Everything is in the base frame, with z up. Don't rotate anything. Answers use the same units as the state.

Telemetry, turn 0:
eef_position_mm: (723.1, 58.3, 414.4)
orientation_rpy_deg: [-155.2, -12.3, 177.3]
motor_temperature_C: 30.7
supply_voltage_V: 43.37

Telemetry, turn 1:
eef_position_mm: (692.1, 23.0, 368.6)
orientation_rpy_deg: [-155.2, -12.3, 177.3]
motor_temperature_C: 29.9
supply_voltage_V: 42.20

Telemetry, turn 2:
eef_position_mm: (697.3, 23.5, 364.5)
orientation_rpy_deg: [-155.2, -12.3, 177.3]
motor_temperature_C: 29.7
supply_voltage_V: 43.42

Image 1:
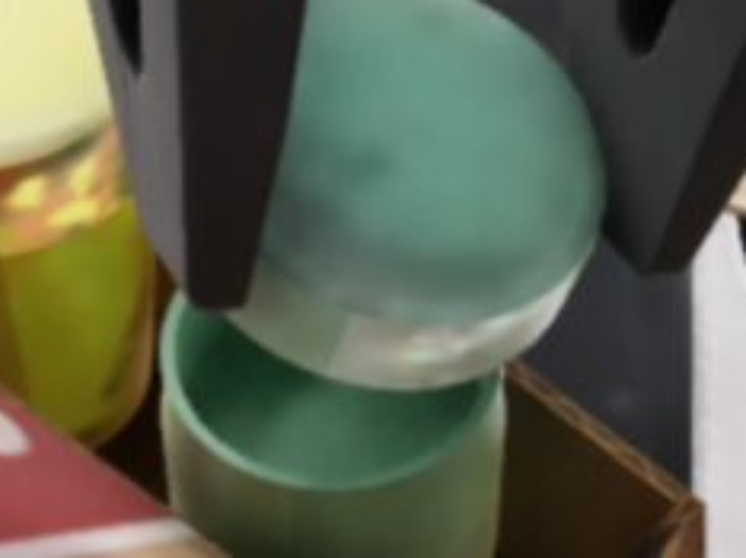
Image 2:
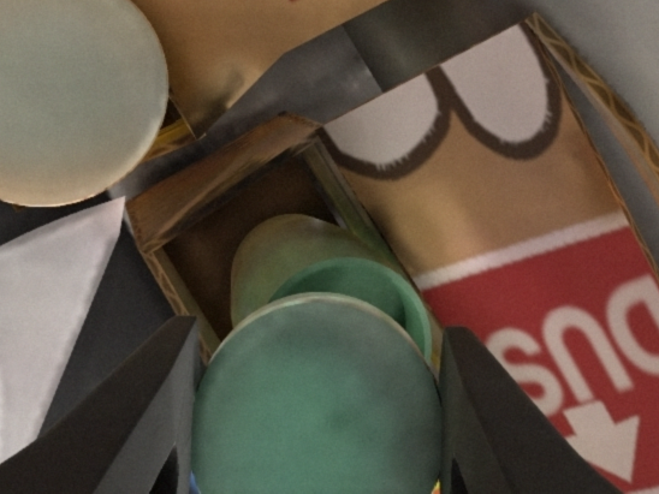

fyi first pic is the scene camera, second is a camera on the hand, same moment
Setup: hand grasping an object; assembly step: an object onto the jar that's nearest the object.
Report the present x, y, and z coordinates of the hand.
(697.3, 23.5, 364.5)
